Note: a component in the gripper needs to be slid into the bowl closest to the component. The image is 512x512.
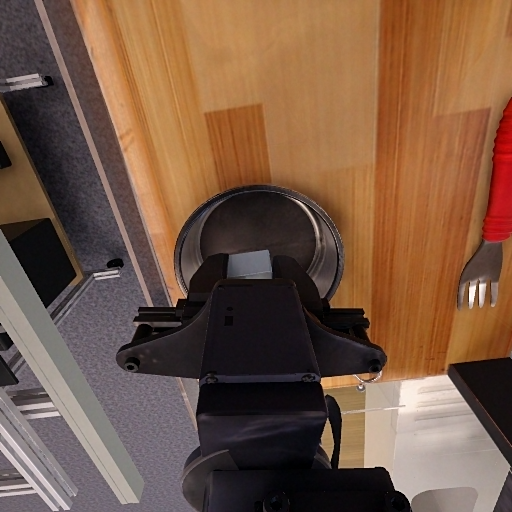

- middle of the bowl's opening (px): [259, 269]
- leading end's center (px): [250, 271]
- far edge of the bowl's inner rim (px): [260, 330]
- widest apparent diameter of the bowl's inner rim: 158 px
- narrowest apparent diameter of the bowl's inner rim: 137 px
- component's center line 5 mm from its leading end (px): [250, 275]
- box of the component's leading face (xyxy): [225, 248, 274, 292]
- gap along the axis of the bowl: 1 mm
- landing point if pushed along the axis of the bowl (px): [250, 269]

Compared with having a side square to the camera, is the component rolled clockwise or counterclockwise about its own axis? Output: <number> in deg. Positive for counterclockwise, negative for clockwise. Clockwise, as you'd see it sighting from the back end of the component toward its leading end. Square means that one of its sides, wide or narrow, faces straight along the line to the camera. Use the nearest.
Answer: 9

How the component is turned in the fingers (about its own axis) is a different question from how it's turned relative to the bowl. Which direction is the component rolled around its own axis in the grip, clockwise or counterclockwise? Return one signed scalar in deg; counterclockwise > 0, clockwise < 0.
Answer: 11
